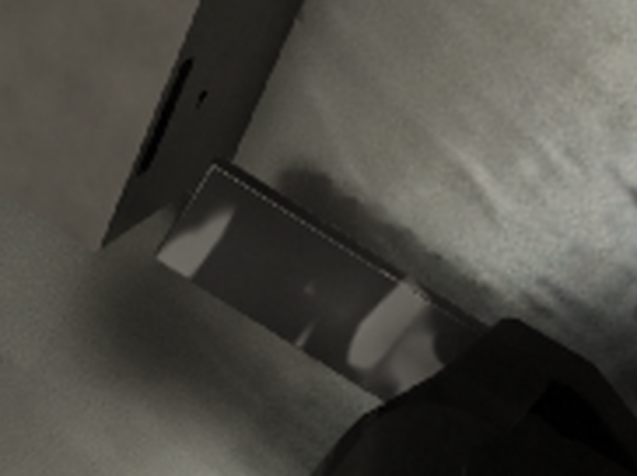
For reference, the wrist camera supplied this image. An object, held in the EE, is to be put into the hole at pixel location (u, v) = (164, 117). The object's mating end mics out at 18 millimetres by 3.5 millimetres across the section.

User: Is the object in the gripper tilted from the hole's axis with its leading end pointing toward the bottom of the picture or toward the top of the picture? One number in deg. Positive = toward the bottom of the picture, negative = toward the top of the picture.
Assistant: -1
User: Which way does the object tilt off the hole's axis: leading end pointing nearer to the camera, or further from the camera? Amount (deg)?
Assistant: nearer, 15 degrees
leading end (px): (183, 205)
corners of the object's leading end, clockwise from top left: (218, 151), (212, 161), (150, 258), (157, 247)
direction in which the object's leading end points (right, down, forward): [-0.85, -0.53, 0.05]
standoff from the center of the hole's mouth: 7.6 mm
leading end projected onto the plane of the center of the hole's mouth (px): (138, 177)
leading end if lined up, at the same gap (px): (211, 145)
